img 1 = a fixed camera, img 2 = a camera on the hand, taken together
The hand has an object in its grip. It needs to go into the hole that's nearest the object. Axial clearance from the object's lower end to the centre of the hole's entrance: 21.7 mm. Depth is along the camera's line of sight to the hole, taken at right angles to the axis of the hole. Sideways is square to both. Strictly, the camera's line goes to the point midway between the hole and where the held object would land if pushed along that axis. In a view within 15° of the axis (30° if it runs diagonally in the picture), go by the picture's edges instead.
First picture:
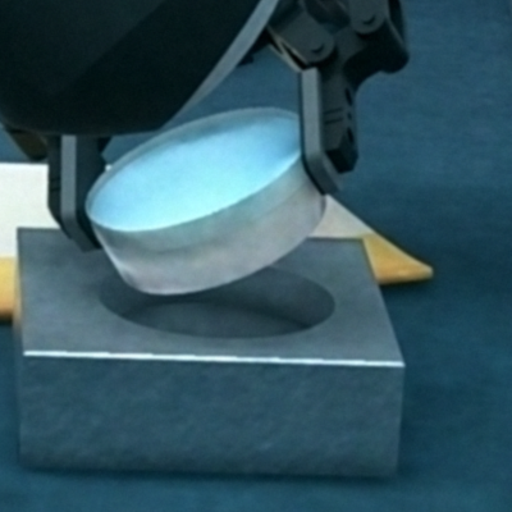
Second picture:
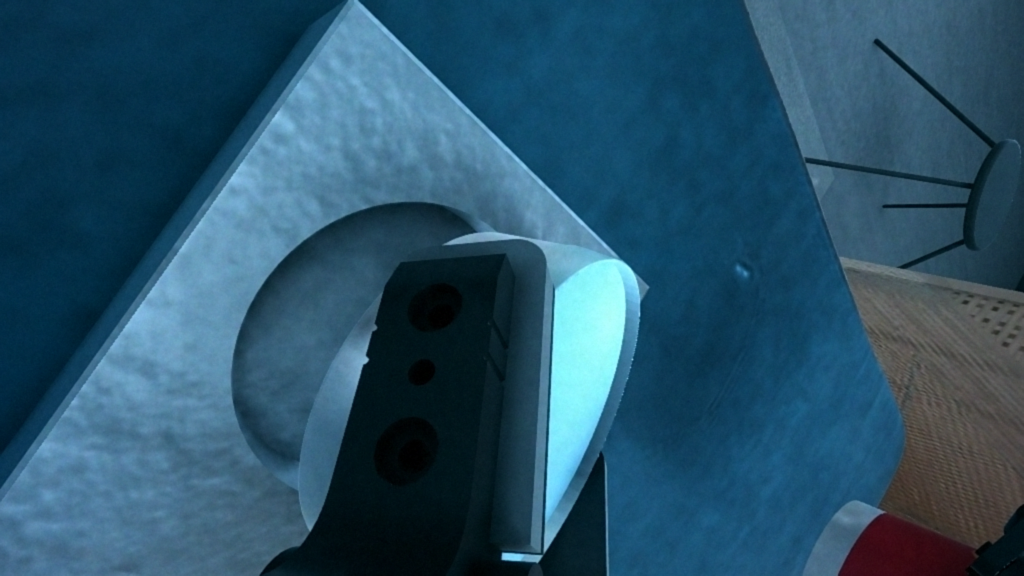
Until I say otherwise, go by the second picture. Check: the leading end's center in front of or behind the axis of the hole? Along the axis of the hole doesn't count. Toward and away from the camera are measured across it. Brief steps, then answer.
The second picture: leading end at (445, 391), hole at (410, 360)
The first picture: leading end at (224, 236), hole at (216, 297)
Let g be the gap along the axis, d the offset away from the second picture's camera, and s the offset downward in the second picture
s ≈ -0.3 mm
In the second picture it looks 10.3 mm out along the axis: 0.53 g + 0.85 d = 10.3
In the first picture it looks 20.3 mm out along the axis: 0.94 g + 0.05 d + 0.32 s = 20.3
Solving: g = 21.8 mm, d = -1.5 mm
Final answer: in front
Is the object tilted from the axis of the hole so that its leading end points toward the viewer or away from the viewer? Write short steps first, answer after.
If it were straight, the object would be seen about 37° from end-on
It's seen about 60° from end-on
Its back end leans 60 - 37 = 23° away from the viewer, so its leading end points toward the viewer
Final answer: toward
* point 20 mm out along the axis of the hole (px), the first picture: (219, 240)
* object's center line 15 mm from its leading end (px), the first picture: (209, 198)
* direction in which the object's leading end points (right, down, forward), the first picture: [0.33, 0.83, 0.45]
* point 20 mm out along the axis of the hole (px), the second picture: (445, 392)
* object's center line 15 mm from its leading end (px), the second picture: (500, 423)
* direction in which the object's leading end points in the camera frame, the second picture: [-0.81, -0.34, 0.48]
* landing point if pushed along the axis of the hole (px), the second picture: (407, 355)
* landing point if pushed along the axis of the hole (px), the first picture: (220, 298)
